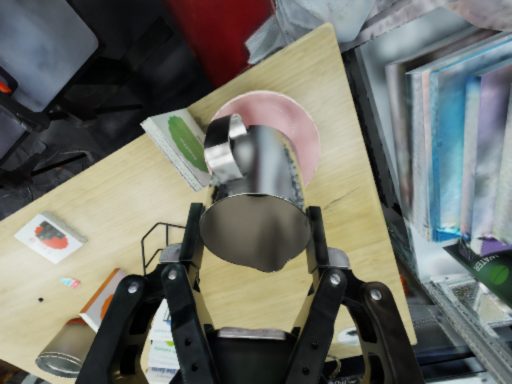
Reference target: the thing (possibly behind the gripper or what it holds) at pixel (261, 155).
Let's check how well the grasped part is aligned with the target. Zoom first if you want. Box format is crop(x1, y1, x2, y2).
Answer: crop(140, 10, 400, 270)
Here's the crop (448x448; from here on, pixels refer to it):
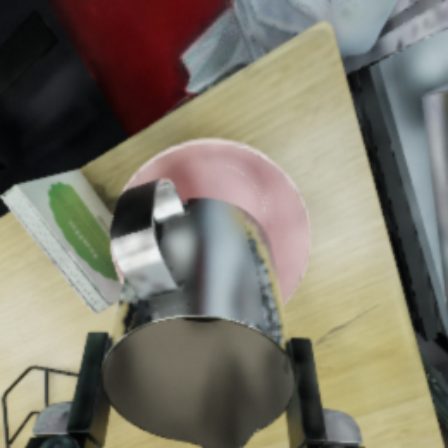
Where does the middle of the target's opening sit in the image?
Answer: (210, 251)
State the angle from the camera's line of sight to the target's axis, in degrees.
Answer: 17°
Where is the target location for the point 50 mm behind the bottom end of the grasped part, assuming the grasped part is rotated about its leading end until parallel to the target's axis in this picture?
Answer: (199, 308)
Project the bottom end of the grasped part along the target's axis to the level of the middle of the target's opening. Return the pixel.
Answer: (203, 250)
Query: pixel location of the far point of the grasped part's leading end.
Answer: (199, 322)
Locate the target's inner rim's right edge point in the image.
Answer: (307, 256)
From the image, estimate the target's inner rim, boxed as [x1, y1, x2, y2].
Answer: [113, 144, 309, 333]
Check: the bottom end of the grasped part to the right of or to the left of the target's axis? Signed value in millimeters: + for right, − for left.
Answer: -3.9
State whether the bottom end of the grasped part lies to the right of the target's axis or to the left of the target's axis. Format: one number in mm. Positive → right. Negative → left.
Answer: -3.9
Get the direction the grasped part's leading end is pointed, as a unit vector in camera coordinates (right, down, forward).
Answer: [0.03, -0.63, 0.78]
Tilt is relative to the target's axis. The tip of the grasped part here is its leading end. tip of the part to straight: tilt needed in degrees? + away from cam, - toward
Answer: +11°
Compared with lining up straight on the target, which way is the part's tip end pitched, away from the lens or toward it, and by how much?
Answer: Toward the lens, 11°
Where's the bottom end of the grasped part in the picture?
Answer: (202, 267)
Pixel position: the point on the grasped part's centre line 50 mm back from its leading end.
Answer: (200, 328)
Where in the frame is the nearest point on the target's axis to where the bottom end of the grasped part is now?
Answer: (209, 268)
